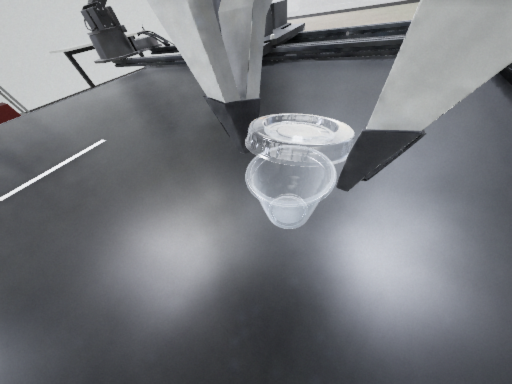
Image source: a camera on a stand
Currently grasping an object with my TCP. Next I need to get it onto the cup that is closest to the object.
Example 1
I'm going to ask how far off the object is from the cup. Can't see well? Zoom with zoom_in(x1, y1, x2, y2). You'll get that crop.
zoom_in(220, 70, 390, 240)
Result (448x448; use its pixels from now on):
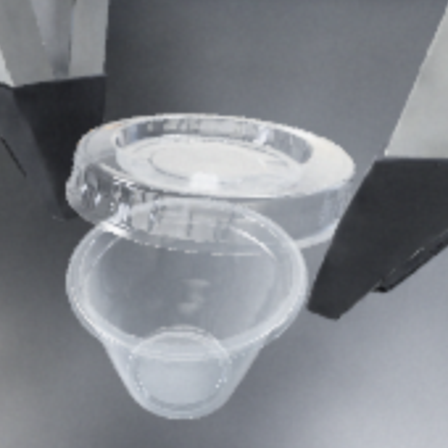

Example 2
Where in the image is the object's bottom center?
[202, 188]

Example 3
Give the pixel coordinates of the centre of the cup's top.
[181, 263]

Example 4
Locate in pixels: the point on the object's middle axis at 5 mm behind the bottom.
[207, 159]

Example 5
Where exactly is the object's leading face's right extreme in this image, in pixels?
[347, 200]

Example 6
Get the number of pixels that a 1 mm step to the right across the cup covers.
5.5

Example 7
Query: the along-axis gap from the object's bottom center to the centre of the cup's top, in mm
11.5

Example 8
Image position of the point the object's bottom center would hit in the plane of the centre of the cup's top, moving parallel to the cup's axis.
[199, 241]

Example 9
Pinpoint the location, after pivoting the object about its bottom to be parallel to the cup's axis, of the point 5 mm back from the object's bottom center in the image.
[203, 162]

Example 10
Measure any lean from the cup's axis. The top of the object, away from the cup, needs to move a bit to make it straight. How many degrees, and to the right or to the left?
6° to the left

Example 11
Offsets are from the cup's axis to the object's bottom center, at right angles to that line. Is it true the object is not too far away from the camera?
No

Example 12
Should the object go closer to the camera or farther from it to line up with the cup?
Closer

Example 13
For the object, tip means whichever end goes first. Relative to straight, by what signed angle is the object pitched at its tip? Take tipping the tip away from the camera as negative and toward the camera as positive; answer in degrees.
+12°

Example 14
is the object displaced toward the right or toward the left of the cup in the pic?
toward the right

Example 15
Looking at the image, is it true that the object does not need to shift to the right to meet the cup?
Yes
